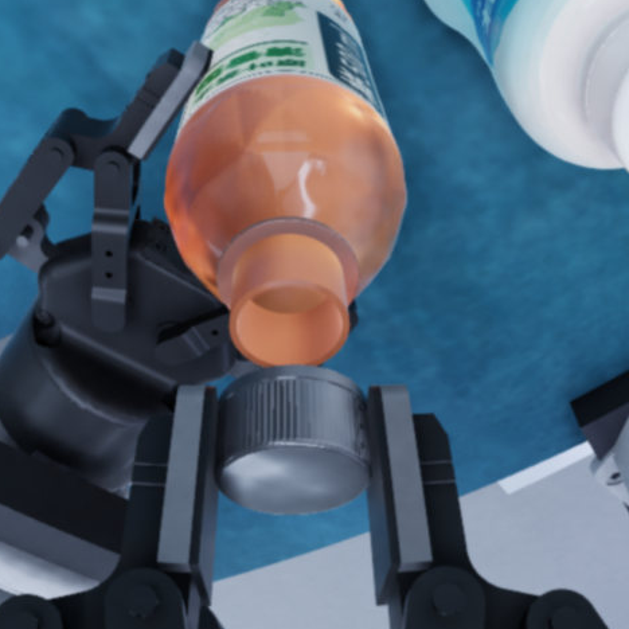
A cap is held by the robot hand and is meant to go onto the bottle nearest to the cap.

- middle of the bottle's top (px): [289, 327]
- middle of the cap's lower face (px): [292, 408]
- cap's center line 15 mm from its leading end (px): [293, 474]
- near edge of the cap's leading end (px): [290, 363]
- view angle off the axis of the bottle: 40 degrees
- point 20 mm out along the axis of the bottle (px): [291, 397]
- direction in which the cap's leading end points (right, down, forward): [0.01, -0.66, 0.75]
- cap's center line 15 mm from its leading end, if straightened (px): [294, 467]
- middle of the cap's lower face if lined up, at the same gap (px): [291, 376]
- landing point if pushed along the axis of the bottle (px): [290, 360]
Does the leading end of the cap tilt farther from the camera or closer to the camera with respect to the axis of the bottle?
closer
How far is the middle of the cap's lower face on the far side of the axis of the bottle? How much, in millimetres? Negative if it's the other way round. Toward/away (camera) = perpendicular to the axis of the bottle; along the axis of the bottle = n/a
9
